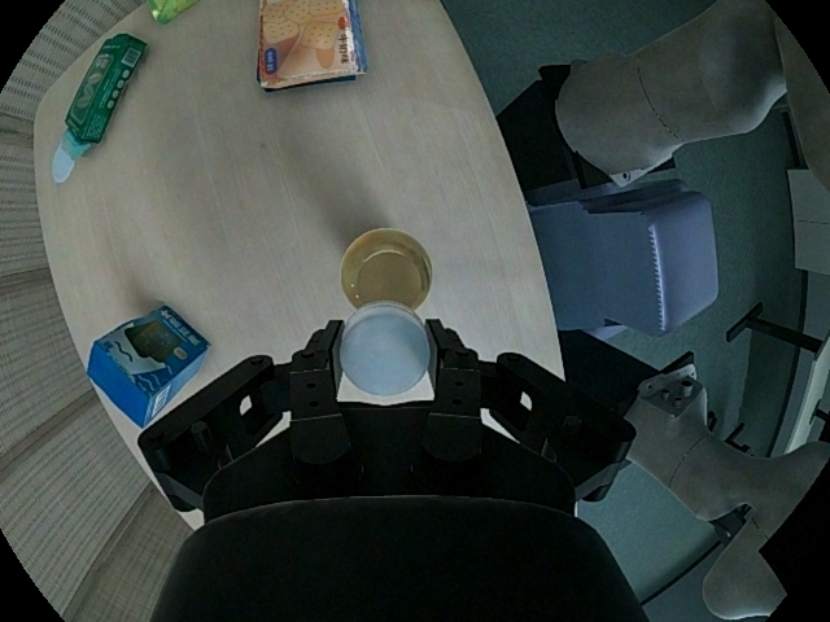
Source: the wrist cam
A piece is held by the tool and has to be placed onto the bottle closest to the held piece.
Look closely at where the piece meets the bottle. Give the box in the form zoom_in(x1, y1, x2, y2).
zoom_in(260, 220, 480, 440)
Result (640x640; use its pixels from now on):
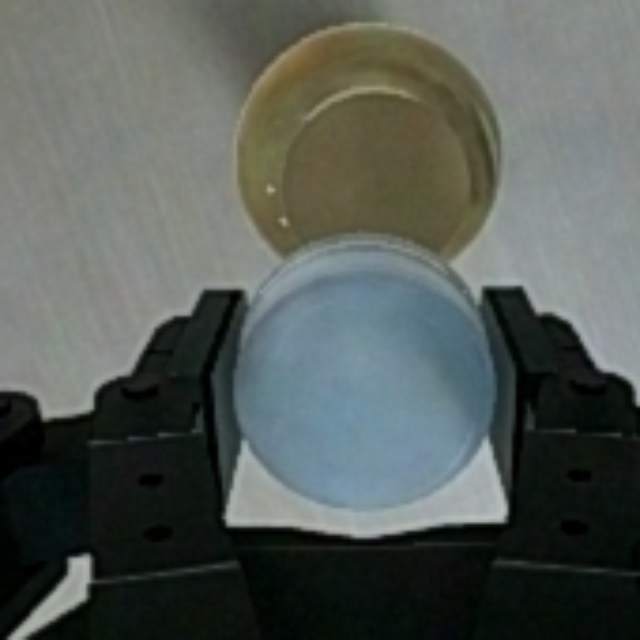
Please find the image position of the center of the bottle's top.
(375, 186)
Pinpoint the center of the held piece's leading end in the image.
(363, 350)
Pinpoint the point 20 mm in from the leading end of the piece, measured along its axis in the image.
(364, 403)
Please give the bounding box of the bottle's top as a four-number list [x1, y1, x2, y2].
[281, 91, 469, 278]
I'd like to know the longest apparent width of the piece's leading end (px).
244 px
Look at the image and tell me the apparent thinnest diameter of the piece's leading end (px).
224 px
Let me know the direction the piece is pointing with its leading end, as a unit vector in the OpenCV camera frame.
[-0.10, -0.30, 0.95]
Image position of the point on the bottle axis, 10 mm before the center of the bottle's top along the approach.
(377, 194)
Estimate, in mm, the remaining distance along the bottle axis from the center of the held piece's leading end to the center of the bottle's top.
Hard to tell from nearly end-on: probably 8 to 27 mm. A look from the side would help.
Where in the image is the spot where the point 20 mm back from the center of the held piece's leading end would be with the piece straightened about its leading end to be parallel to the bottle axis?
(367, 392)
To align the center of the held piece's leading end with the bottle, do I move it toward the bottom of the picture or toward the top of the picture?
Up
